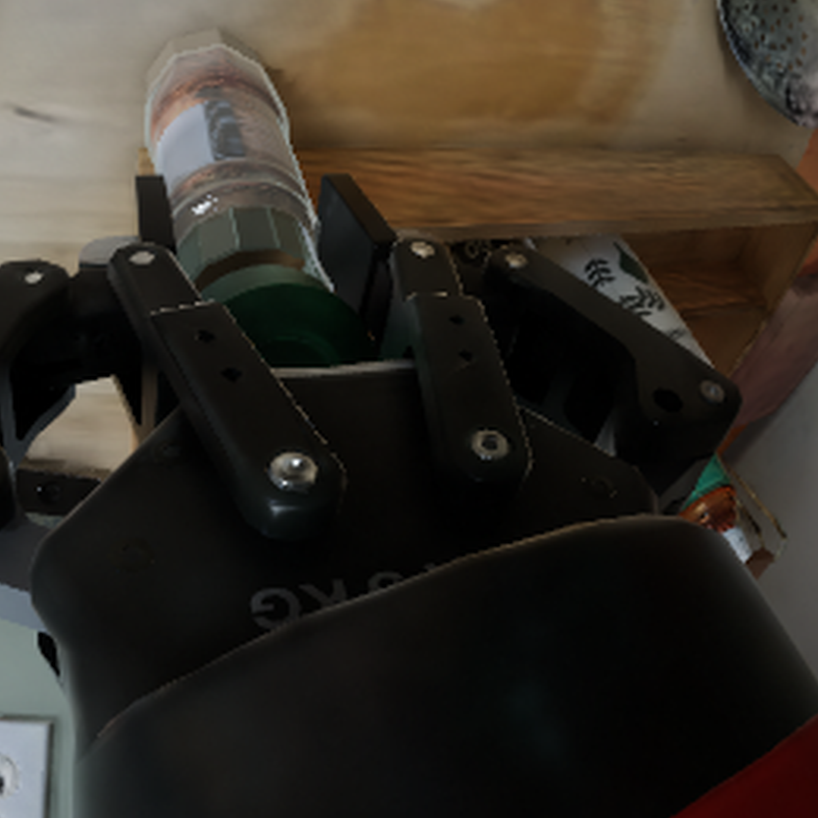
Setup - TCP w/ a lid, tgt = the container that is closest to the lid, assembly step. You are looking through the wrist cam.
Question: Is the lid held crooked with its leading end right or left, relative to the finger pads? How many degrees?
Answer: Unclear from this view: somewhere between 12.0° left and 21.0° right. I'd look again from closer, or from another side.

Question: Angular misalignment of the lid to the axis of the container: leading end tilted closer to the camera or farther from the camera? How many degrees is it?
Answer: 24.7° farther

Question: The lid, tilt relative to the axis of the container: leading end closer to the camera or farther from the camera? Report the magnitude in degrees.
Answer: 24.7° farther
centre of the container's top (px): [252, 301]
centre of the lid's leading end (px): [261, 353]
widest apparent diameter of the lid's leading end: 186 px
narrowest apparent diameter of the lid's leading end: 164 px
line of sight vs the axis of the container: 45.4°
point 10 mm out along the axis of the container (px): [258, 332]
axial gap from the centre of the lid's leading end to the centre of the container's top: 16.1 mm
